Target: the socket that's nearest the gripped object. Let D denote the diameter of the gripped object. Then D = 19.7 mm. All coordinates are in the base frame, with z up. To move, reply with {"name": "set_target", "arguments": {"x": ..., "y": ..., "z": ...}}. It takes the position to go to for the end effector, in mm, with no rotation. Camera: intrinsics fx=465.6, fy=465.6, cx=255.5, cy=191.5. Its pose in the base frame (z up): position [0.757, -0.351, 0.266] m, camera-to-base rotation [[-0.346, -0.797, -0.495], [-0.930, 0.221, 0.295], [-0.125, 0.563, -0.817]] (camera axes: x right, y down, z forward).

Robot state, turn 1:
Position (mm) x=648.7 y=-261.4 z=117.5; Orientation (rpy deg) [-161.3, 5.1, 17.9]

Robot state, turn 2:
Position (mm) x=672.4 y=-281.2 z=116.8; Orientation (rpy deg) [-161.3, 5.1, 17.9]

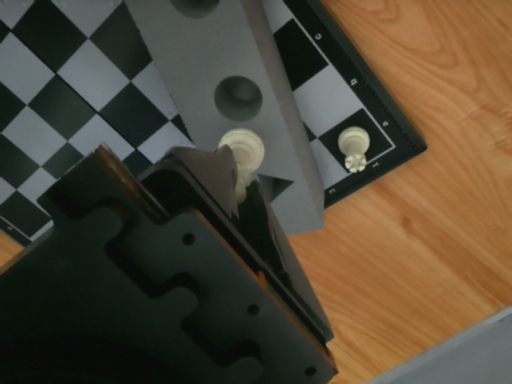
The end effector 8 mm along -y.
{"name": "set_target", "arguments": {"x": 672.4, "y": -289.2, "z": 116.8}}
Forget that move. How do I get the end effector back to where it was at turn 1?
{"name": "set_target", "arguments": {"x": 648.7, "y": -261.4, "z": 117.5}}
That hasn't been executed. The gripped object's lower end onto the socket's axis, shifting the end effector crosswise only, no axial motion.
{"name": "set_target", "arguments": {"x": 683.6, "y": -278.8, "z": 116.8}}
